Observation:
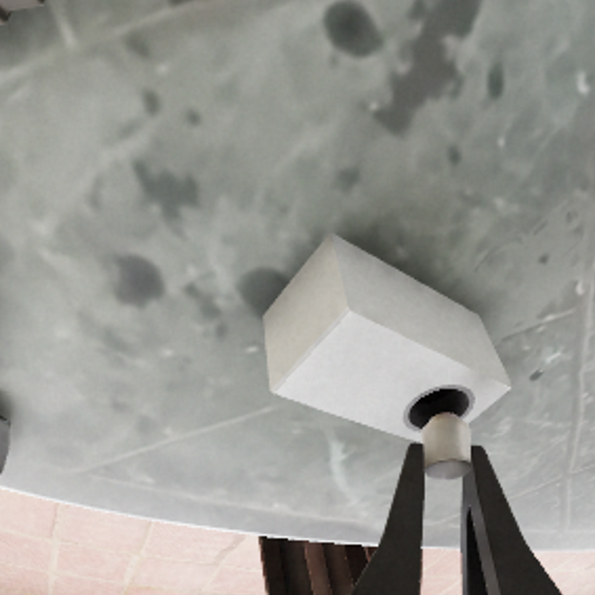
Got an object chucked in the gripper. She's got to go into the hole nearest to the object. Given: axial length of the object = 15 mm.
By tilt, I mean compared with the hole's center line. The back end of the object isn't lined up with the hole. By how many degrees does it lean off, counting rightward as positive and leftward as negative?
-12°
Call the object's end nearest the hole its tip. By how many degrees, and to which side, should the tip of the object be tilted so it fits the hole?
12° to the left
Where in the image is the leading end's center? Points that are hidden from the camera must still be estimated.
(444, 420)
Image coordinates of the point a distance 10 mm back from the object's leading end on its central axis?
(447, 454)
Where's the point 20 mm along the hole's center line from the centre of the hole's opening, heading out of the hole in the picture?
(462, 473)
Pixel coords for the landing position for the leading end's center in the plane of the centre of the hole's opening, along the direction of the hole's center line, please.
(440, 408)
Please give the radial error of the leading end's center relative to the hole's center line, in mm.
0.5
